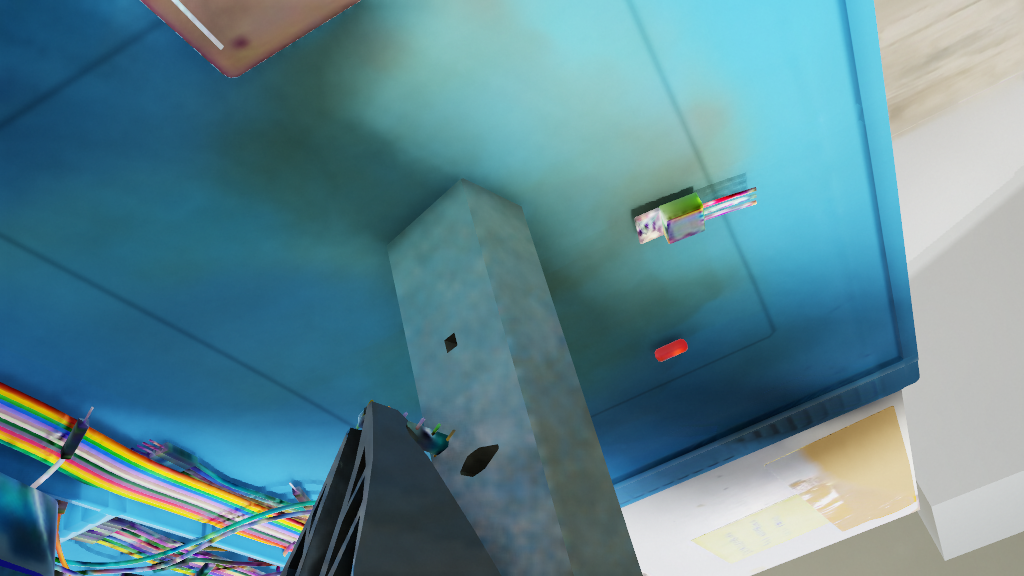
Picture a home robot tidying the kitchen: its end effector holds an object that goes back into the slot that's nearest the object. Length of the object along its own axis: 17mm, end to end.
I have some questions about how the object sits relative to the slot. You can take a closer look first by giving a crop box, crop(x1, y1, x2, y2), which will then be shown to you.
crop(290, 330, 530, 570)
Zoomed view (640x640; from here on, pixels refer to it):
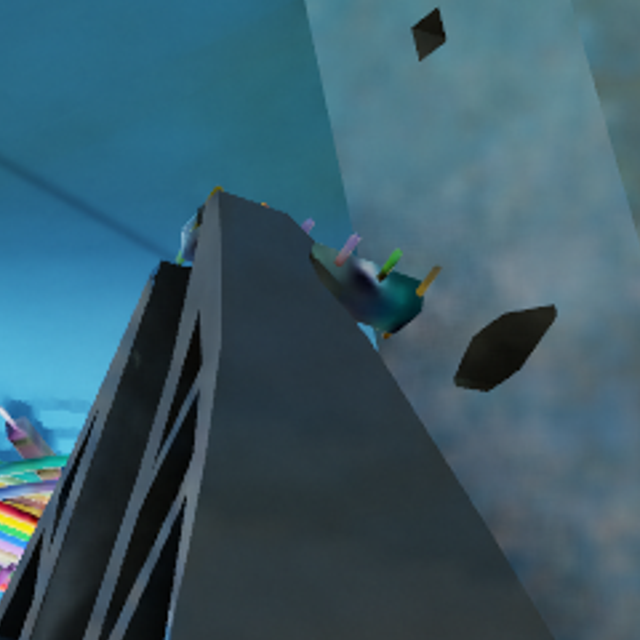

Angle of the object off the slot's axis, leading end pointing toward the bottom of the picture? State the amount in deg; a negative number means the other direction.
8

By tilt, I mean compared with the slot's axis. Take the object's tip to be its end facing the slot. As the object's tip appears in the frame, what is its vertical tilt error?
Tip tilted down

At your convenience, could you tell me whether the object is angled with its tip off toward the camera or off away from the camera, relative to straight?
Toward

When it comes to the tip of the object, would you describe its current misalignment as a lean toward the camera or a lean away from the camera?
Toward

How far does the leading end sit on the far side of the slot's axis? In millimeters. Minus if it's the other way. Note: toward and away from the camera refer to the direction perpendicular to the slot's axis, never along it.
1

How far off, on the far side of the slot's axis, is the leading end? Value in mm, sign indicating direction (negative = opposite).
1

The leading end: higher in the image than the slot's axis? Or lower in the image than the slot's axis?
Higher

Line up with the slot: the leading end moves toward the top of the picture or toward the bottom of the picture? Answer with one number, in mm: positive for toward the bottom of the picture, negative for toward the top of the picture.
2
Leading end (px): (423, 307)
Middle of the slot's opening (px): (504, 347)
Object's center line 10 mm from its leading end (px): (289, 258)
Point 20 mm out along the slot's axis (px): (269, 302)
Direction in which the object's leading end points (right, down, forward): [0.80, 0.39, 0.46]
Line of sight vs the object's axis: 63°
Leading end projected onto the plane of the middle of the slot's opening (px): (503, 323)
